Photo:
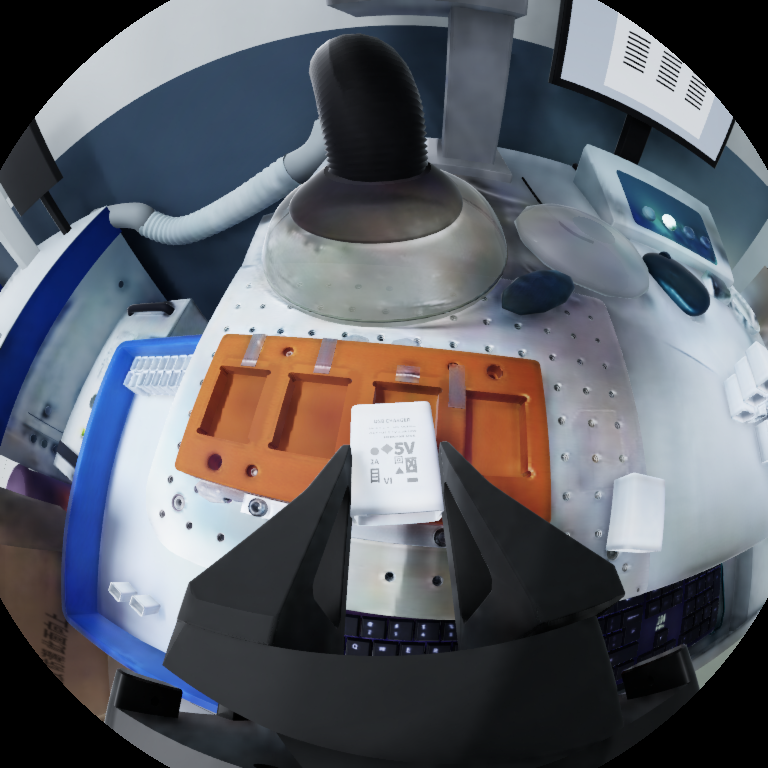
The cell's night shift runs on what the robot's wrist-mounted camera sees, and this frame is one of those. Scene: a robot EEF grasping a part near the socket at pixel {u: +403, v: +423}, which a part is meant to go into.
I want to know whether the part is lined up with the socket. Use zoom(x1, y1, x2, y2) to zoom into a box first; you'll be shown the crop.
zoom(200, 340, 560, 700)
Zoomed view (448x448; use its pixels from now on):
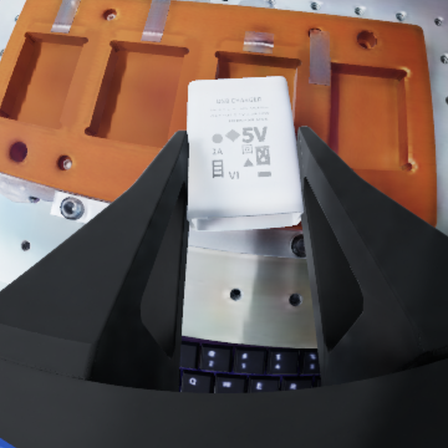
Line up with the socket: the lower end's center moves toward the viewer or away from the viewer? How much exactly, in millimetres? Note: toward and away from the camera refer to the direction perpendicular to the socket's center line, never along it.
29 mm away
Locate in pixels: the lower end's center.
(241, 165)
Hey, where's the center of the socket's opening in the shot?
(252, 104)
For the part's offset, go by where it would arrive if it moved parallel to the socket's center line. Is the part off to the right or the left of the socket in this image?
The left
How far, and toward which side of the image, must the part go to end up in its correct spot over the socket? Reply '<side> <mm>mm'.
right 3mm
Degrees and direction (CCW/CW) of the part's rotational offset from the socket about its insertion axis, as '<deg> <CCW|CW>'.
10 CCW
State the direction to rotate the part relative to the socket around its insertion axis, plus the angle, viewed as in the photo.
clockwise, 10°
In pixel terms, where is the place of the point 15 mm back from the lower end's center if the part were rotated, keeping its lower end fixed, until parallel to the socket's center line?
(241, 156)
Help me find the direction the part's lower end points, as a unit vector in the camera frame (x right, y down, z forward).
[0.02, 0.59, 0.81]
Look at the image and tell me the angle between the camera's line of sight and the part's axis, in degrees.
19
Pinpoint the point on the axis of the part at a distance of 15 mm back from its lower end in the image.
(241, 150)
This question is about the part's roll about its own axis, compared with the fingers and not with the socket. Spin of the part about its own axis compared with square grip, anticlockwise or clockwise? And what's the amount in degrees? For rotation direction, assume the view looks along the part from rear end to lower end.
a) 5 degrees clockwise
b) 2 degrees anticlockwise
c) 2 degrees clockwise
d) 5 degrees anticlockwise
b
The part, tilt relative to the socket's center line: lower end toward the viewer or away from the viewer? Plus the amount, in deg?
8 degrees toward
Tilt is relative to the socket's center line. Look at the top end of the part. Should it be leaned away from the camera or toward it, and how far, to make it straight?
Toward the camera, 8 degrees
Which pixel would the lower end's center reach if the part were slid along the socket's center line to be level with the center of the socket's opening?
(241, 173)
